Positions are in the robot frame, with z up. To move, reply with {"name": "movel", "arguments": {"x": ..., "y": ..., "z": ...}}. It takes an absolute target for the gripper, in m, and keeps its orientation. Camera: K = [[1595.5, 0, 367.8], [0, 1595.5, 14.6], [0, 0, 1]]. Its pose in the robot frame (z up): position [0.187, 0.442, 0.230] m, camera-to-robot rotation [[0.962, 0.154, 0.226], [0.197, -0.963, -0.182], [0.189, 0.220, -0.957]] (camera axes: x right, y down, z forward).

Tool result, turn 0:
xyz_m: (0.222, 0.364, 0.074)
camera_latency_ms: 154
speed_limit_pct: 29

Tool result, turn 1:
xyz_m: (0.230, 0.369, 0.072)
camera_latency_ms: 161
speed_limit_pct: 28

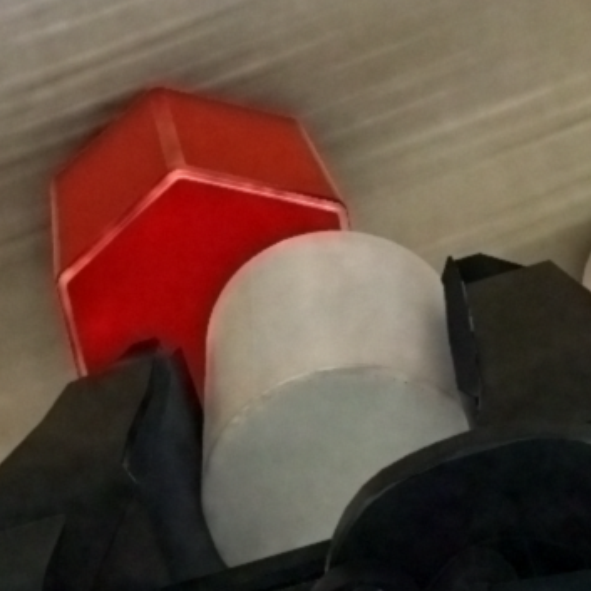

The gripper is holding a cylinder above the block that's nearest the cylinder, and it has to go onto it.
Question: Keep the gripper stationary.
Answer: {"name": "movel", "arguments": {"x": 0.230, "y": 0.369, "z": 0.072}}
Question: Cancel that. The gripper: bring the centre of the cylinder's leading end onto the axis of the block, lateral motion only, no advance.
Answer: {"name": "movel", "arguments": {"x": 0.220, "y": 0.361, "z": 0.072}}
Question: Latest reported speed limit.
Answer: 28%
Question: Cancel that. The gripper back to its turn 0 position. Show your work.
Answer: Now at (0.230, 0.369, 0.072)
Move by (-0.008, -0.005, 0.002)
x: 0.230 - 0.008 = 0.222
y: 0.369 - 0.005 = 0.364
z: 0.072 + 0.002 = 0.074
=> {"name": "movel", "arguments": {"x": 0.222, "y": 0.364, "z": 0.074}}
